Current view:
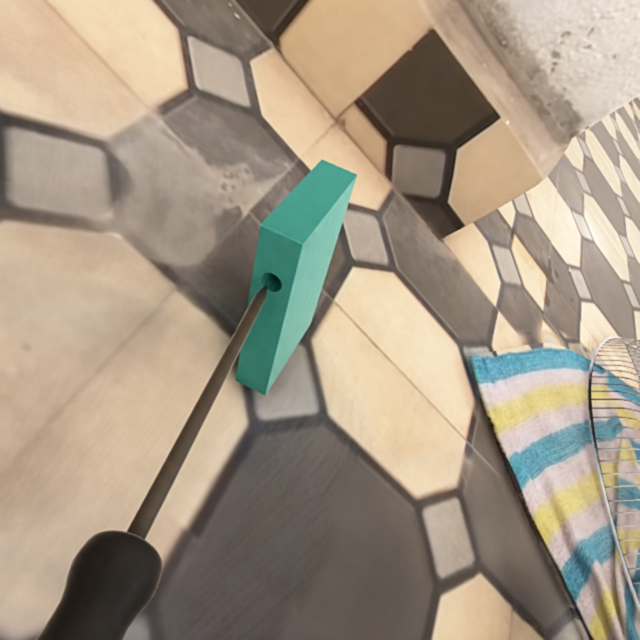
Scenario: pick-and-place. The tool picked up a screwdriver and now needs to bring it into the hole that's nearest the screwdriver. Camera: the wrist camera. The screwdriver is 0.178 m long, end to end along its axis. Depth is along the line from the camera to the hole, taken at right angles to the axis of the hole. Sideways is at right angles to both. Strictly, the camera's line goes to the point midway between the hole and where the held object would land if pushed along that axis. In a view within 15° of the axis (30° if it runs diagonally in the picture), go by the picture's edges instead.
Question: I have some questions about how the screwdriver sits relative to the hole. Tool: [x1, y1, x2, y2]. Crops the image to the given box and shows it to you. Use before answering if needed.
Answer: [200, 250, 300, 350]
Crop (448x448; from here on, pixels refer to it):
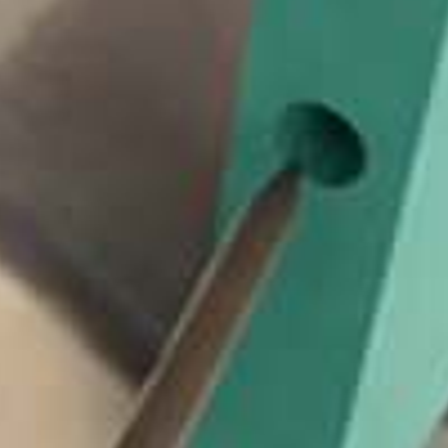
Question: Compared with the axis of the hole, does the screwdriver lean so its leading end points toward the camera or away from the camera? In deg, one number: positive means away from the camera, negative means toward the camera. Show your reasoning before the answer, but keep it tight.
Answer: Leading end at [296, 163]
30 mm back along its center line: [187, 372]
If it were straight, that would be at [116, 390]
The difference has a component of 48.1 px toward the camera
At about 7.77 px/mm, that's 48.1 / 7.77 = 6.2 mm
Its rear end leans asin(6.2 / 30) = 12° that way, so its leading end points away from the camera
Answer: 12
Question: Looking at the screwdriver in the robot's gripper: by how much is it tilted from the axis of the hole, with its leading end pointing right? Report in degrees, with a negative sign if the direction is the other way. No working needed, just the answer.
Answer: -6
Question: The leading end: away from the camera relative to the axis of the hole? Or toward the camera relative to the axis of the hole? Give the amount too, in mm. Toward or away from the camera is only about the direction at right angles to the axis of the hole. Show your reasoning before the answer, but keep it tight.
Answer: Leading end at [296, 163], hole at [318, 145]
Gap along the axis ≈ 3.6 mm
Pushed straight in, it lands at [314, 139]
Its miss has a component of 2.1 px toward the camera
Scale that way ≈ 7.86 px/mm
Offset = 2.1 / 7.86 = 0.3 mm
Answer: 0.3 mm toward
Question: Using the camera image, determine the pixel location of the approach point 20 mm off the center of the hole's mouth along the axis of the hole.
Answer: [207, 286]
